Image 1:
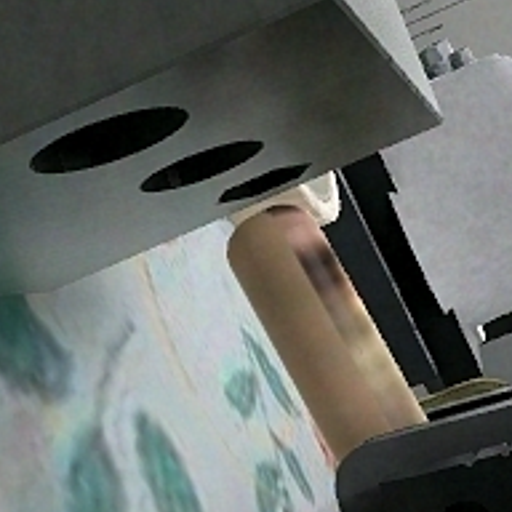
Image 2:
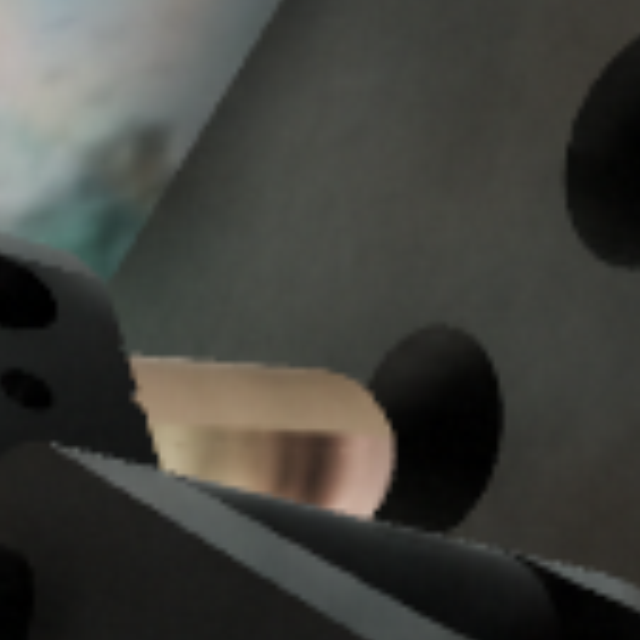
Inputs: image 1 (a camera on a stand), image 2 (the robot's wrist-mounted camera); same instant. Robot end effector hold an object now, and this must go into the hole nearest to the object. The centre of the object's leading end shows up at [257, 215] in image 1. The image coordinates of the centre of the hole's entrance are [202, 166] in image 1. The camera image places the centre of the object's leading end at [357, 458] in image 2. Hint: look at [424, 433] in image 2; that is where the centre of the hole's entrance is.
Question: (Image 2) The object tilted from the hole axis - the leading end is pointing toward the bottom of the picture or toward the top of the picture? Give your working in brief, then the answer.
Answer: Leading end at [357, 458]
10 mm back along its center line: [256, 454]
If it were straight, that would be at [248, 441]
The difference has a component of 11.3 px toward the bottom of the picture
At about 13.81 px/mm, that's 11.3 / 13.81 = 0.8 mm
Its tail end leans asin(0.8 / 10) = 5° that way, so its leading end points toward the top of the picture
Answer: Up
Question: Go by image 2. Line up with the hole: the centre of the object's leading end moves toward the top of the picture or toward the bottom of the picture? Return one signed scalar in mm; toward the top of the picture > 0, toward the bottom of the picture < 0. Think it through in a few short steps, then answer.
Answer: Leading end at [357, 458], hole at [424, 433]
Gap along the axis ≈ 9.0 mm
Pushed straight in, it lands at [450, 473]
Its miss has a component of 35.3 px toward the bottom of the picture
Scale that way ≈ 12.83 px/mm
Offset = 35.3 / 12.83 = 2.8 mm
Answer: 2.8
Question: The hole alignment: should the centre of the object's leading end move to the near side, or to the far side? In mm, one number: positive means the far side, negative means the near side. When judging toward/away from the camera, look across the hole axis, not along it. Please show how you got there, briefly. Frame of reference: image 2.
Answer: Image 2: leading end at [357, 458], hole at [424, 433]
Image 1: leading end at [257, 215], hole at [202, 166]
Let g be the gap along the axis, d the offset away from image 2's camera, and s the offset downward in image 2
s ≈ 2.8 mm
In image 2 it looks 4.4 mm out along the axis: 0.77 g + 0.64 d - 0.01 s = 4.4
In image 1 it looks 8.4 mm out along the axis: 0.98 g + 0.18 d + 0.12 s = 8.4
Solving: g = 8.9 mm, d = -3.8 mm
Answer: 3.8
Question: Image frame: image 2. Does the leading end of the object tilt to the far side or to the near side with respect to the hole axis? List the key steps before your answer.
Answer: If it were straight, the object would be seen about 52° from end-on
It's seen about 46° from end-on
Its tail end leans 52 - 46 = 6° to the near side, so its leading end points to the far side
Answer: Far side
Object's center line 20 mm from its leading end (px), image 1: [331, 348]
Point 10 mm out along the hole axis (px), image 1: [229, 236]
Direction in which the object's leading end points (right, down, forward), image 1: [-0.49, -0.86, 0.12]
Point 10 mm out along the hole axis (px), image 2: [322, 416]
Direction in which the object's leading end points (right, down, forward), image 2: [0.85, 0.03, 0.53]
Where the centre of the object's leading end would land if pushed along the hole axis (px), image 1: [233, 152]
